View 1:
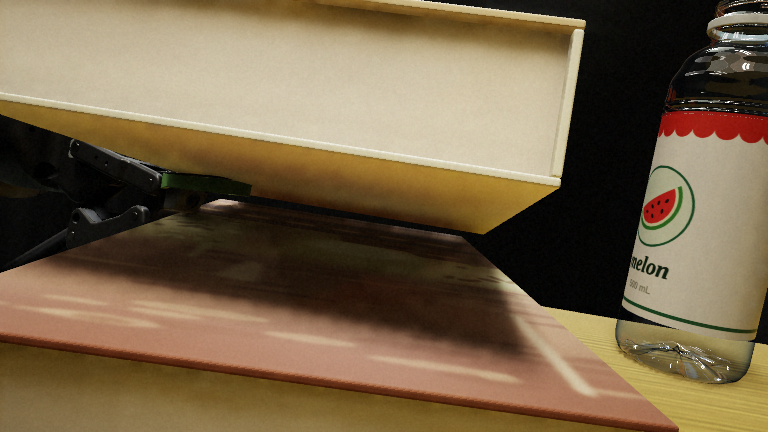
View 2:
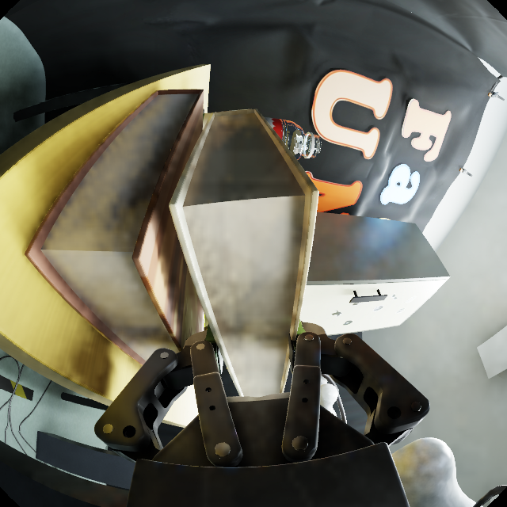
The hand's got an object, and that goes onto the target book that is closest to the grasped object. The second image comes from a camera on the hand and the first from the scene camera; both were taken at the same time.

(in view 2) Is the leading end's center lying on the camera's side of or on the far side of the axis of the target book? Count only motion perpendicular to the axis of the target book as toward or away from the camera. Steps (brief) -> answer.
View 2: leading end at (225, 276), target book at (196, 273)
View 1: leading end at (322, 192), target book at (331, 253)
Let g be the gap along the axis, d the offset away from view 2's camera, and s the offset downward in view 2
s ≈ 2.3 mm
In view 2 it looks 24.8 mm out along the axis: 1.0 g + 0.09 d = 24.8
In view 1 it looks -8.2 mm across the axis (right is positive): 0.52 d - 0.86 s = -8.2
Solving: g = 25.9 mm, d = -12.0 mm
So: camera's side

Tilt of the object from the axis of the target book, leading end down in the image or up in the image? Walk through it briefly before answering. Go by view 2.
Leading end at (225, 276)
30 mm back along its center line: (260, 273)
If it were straight, that would be at (260, 277)
The difference has a component of 3.8 px up in the image
At about 1.16 px/mm, that's 3.8 / 1.16 = 3.3 mm
Its rear end leans asin(3.3 / 30) = 6° that way, so its leading end points down in the image
So: down

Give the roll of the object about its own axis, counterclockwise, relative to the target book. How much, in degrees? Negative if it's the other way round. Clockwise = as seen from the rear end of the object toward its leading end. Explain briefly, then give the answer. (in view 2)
Across its leading end, its midline runs from (225, 221) to (228, 371)
Matched to the target book, that would run from (224, 211) to (230, 376)
So it's rolled about 10° clockwise
So: -10

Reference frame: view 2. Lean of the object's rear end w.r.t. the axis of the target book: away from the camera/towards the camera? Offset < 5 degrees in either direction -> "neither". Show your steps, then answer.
If it were straight, the object would be seen about 92° from end-on
It's seen about 85° from end-on
Its rear end leans 92 - 85 = 7° towards the camera, so its leading end points away from the camera
So: towards
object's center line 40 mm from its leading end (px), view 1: (337, 108)
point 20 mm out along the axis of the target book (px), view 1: (337, 210)
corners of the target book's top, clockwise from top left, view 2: (204, 88), (205, 275), (203, 387), (138, 258)
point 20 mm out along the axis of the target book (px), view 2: (218, 274)
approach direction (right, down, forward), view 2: [-0.99, -0.02, -0.15]
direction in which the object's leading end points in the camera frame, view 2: [-0.99, 0.10, -0.03]
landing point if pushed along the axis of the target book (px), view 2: (195, 276)
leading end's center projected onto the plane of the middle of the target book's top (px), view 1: (314, 247)
